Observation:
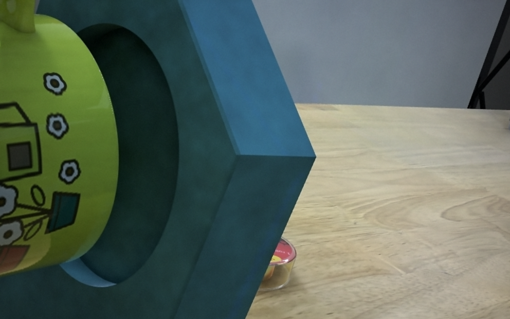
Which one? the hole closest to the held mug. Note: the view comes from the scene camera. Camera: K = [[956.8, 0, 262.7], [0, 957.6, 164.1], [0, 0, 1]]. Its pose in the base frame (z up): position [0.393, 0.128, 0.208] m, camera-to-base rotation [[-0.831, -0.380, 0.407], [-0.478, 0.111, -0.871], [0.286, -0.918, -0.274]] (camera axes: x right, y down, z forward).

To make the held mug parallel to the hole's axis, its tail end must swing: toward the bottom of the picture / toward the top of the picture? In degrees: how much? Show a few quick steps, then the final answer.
Leading end at (45, 139)
10 mm back along its center line: (19, 142)
If it were straight, that would be at (19, 138)
The difference has a component of 4.0 px toward the bottom of the picture
At about 3.01 px/mm, that's 4.0 / 3.01 = 1.3 mm
Its tail end leans asin(1.3 / 10) = 7° that way, so its leading end points toward the top of the picture
Answer: 7° up

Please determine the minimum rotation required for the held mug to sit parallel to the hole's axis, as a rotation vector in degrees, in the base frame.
[6, -2, -4]

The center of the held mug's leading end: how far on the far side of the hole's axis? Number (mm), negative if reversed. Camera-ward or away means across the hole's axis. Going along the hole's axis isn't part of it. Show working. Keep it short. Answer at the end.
Leading end at (45, 139), hole at (95, 155)
Gap along the axis ≈ 12.1 mm
Pushed straight in, it lands at (75, 140)
Its miss has a component of 20.3 px further from the camera
Scale that way ≈ 1.64 px/mm
Offset = 20.3 / 1.64 = 12.4 mm
Answer: 12.4

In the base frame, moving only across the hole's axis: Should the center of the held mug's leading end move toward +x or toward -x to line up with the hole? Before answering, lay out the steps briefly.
Move toward the bottom of the picture ≈ 4.7 mm, along [-0.35, 0.12, -0.93]
Move further from the camera ≈ -12.4 mm, along [0.88, -0.29, -0.37]
x: 4.7 × -0.35 + -12.4 × 0.88 = -12.6 mm
Answer: -x

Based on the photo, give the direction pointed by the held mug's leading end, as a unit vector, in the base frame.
[-0.25, -0.96, 0.12]

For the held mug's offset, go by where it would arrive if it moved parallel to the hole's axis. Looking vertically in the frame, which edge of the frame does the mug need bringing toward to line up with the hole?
The bottom edge

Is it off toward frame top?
Yes

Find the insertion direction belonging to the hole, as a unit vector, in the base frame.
[-0.32, -0.95, 0.00]

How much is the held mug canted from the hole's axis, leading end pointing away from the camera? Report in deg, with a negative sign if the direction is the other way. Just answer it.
1

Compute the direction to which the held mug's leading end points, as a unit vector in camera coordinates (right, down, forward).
[0.70, -0.12, 0.70]

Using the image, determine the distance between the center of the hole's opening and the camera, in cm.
33.0 cm

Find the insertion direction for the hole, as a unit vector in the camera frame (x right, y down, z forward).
[0.72, 0.01, 0.70]

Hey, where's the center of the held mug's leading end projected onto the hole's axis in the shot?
(65, 154)
